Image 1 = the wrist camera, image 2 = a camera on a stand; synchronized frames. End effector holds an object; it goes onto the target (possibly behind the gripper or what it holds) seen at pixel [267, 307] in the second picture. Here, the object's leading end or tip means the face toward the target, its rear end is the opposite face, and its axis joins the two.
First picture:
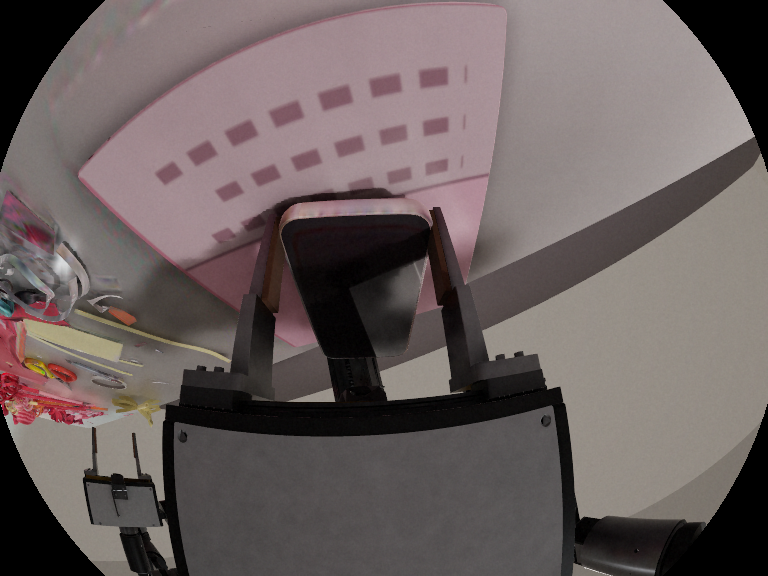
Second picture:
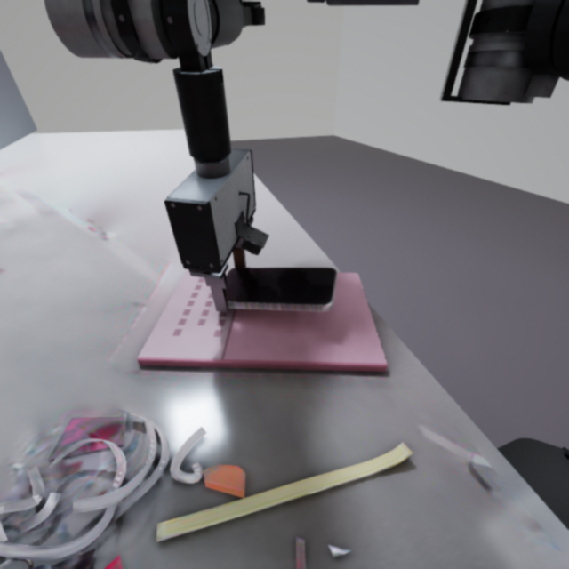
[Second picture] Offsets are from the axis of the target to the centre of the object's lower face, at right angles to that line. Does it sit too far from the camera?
Yes.
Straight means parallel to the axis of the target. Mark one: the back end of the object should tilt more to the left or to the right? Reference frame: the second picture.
right
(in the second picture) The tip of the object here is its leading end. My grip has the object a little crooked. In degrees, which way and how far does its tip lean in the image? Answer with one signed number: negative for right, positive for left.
-10.2°
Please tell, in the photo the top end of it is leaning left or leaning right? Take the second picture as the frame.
left
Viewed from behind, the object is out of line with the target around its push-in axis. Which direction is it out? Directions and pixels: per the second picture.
Clockwise
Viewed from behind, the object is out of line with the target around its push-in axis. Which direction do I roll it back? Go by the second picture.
Counterclockwise
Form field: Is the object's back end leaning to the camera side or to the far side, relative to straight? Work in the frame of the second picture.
The back end leans 7.7° to the camera side.
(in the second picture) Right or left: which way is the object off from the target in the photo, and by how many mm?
Right, 13.6 mm
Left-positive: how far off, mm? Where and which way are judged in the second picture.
-13.6 mm
